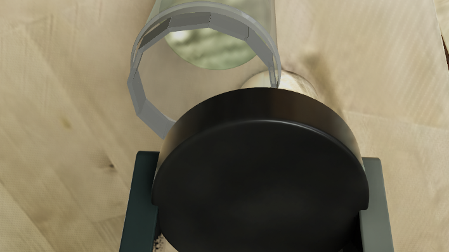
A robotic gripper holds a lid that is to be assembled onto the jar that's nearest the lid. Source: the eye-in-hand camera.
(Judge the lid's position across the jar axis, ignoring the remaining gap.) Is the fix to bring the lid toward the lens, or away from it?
Toward the lens, 2.4 mm.
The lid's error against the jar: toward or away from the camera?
Away
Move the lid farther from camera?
No
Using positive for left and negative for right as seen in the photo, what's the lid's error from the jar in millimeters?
-17.3 mm
